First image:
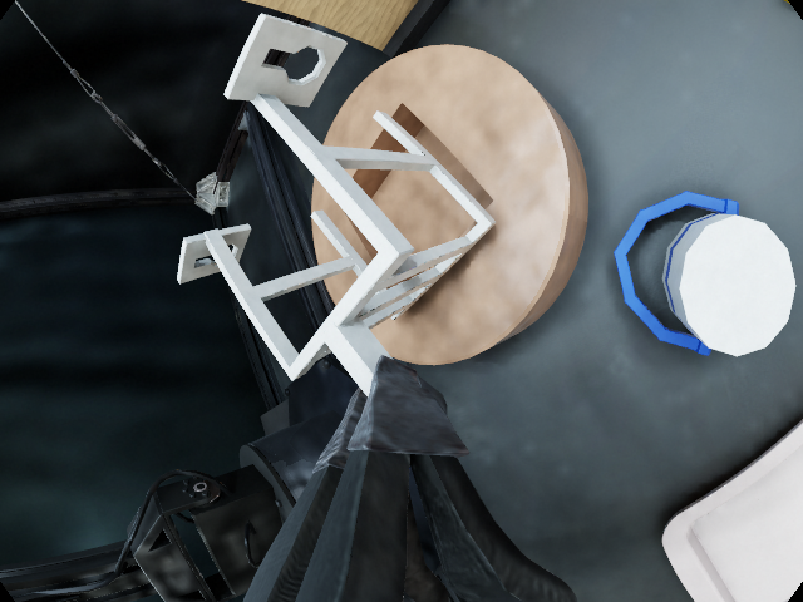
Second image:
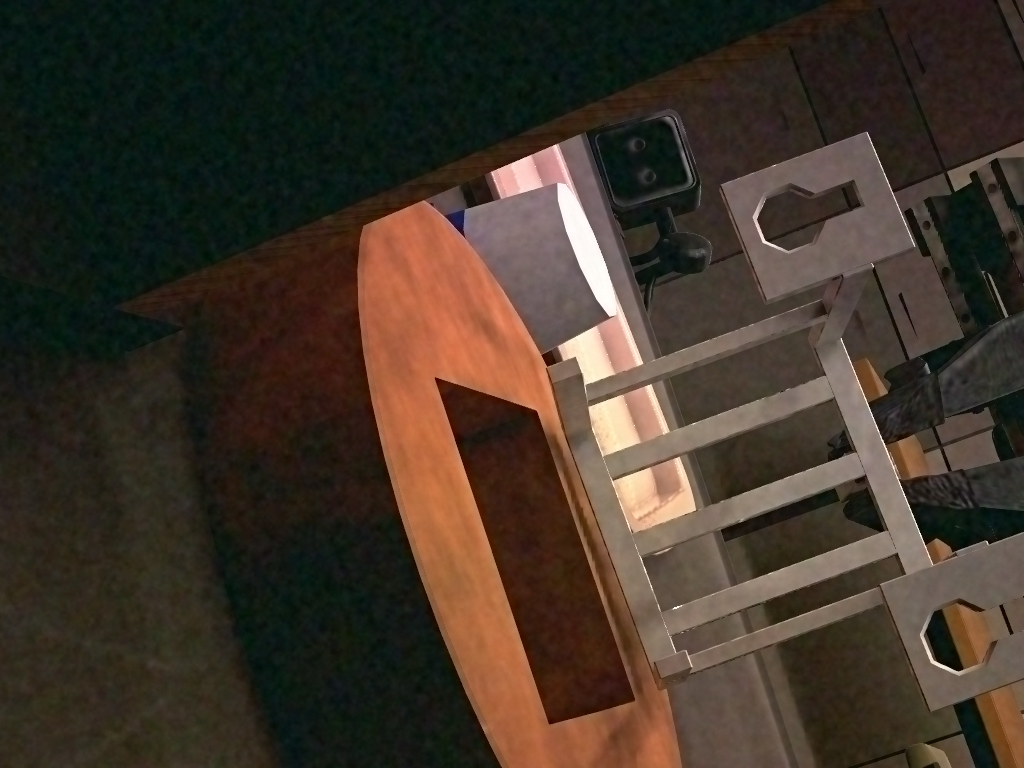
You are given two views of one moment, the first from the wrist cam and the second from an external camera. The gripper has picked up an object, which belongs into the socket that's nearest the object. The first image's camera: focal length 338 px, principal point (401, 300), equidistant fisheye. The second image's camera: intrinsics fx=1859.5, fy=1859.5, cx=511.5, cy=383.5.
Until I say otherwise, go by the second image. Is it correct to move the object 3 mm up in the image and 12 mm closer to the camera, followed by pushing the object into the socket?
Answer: Not yet. Tilt the object's tail end 13 degrees closer to the camera, pivoting on its leading end. Then make that move, and guide it straight in.
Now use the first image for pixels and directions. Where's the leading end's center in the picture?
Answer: (393, 216)
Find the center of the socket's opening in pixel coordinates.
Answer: (399, 199)
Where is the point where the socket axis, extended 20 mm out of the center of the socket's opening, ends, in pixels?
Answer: (370, 195)
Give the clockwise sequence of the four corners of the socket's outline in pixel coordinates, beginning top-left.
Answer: (401, 102), (494, 200), (398, 302), (337, 201)
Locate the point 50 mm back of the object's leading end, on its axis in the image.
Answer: (314, 231)
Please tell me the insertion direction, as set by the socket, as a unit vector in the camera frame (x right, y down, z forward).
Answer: [0.68, -0.13, 0.72]
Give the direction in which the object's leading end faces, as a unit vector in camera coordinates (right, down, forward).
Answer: [0.54, -0.30, 0.79]
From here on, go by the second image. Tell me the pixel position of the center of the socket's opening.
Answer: (542, 550)
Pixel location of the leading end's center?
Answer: (605, 540)
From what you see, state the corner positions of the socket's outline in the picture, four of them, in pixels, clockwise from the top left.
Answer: (434, 376), (536, 410), (636, 701), (549, 725)
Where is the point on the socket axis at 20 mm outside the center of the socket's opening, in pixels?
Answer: (626, 519)
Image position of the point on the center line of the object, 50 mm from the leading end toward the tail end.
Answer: (817, 463)
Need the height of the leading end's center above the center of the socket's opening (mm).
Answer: 11 mm
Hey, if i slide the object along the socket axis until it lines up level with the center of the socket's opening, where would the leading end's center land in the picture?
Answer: (558, 557)
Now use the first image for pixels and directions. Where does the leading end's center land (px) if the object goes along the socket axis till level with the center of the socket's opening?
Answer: (410, 217)
